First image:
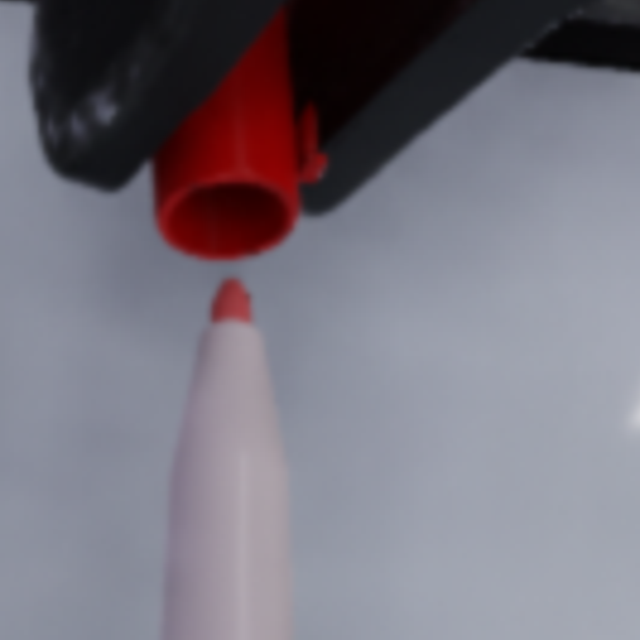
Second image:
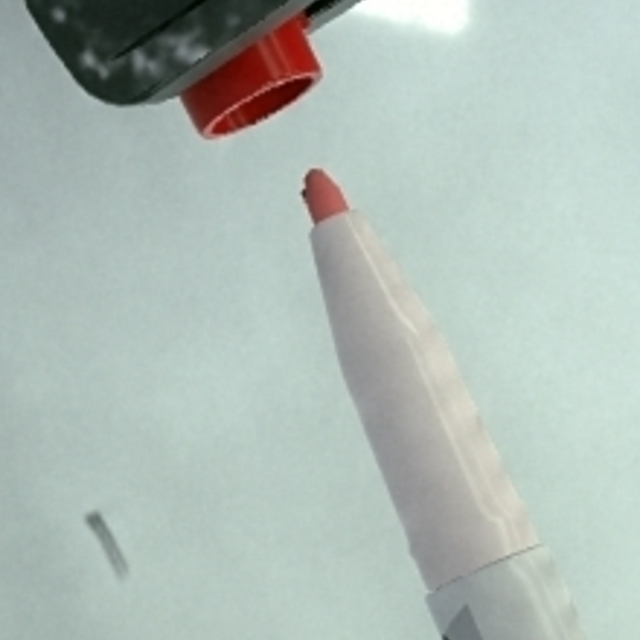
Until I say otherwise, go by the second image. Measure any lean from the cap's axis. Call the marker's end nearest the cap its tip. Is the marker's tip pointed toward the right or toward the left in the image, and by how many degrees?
Toward the right, 4°

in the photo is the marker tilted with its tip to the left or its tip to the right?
right

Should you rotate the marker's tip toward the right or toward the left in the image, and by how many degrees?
Toward the left, 4°

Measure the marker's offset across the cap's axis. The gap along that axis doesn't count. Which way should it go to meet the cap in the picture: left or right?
Left

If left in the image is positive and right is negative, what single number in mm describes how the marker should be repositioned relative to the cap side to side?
+1 mm

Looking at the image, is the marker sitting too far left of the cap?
No

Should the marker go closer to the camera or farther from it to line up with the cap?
Farther

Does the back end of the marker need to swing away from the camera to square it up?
Yes

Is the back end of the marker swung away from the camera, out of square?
No
